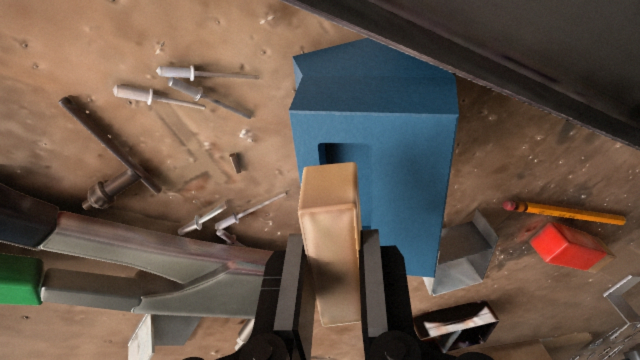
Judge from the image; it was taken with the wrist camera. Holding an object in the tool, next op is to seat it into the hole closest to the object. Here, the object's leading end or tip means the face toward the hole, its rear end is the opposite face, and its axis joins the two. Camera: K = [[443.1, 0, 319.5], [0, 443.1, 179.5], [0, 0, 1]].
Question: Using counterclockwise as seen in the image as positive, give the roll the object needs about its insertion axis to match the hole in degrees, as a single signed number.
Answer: -2

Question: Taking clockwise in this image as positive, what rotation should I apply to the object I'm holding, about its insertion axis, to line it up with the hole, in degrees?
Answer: +2°

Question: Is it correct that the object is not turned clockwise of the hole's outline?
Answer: Yes

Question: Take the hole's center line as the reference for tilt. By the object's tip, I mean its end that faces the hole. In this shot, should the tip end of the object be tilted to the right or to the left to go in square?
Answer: It should be tilted to the right.

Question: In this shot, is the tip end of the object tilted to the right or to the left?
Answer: It's tilted to the left.

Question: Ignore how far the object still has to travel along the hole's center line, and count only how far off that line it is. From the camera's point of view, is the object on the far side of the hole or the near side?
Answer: The near side

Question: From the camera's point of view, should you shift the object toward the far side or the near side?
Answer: The far side

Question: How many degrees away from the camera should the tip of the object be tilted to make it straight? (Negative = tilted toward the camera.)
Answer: -5°

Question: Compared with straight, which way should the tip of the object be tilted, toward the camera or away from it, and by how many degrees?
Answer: Toward the camera, 5°

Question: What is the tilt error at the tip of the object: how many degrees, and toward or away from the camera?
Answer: 5° away from the camera
